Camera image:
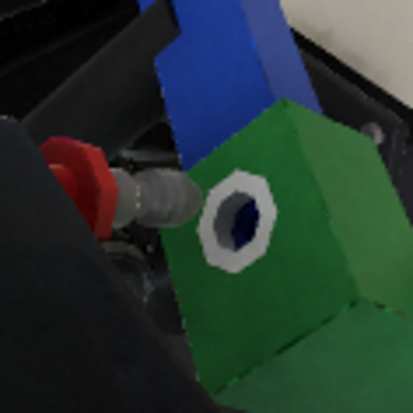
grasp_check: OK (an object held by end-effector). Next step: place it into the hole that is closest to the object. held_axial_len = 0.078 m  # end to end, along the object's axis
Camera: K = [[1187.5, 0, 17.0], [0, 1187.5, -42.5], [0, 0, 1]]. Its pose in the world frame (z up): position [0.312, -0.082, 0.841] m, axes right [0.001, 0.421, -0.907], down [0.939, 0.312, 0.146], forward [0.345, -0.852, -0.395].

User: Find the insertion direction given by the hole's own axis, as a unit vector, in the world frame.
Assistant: [0.53, 0.00, -0.85]
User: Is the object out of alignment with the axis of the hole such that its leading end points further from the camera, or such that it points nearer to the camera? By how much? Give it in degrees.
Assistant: further, 11°
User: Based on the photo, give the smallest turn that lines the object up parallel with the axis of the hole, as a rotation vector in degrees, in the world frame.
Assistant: [11, -10, 7]
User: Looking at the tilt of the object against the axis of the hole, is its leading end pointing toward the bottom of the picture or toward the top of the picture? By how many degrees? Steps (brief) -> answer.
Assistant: Leading end at [192, 198]
10 mm back along its center line: [132, 198]
If it were straight, that would be at [126, 173]
The difference has a component of 21.2 px toward the bottom of the picture
At about 9.7 px/mm, that's 21.2 / 9.7 = 2.2 mm
Its rear end leans asin(2.2 / 10) = 13° that way, so its leading end points toward the top of the picture
Final answer: up, 13°
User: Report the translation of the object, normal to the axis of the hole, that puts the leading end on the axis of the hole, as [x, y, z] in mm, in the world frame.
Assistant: [0.5, 0.3, 0.3]
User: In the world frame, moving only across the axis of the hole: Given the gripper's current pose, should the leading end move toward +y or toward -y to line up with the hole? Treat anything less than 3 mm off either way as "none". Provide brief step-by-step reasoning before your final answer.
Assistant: Move toward the bottom of the picture ≈ 0.6 mm, along [0.82, 0.26, 0.51]
Move further from the camera ≈ -0.1 mm, along [0.22, -0.97, 0.14]
y: 0.6 × 0.26 + -0.1 × -0.97 = 0.3 mm
Final answer: none
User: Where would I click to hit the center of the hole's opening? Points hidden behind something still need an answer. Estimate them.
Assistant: [236, 221]
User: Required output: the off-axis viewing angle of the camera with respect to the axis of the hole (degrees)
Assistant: 45°
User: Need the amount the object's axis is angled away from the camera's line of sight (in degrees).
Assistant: 38°
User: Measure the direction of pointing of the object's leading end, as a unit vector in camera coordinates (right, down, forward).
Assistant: [0.72, 0.14, 0.68]
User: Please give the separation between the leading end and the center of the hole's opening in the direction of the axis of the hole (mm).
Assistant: 7.2 mm
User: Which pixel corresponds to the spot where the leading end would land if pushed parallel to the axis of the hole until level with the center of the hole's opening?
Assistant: [237, 215]
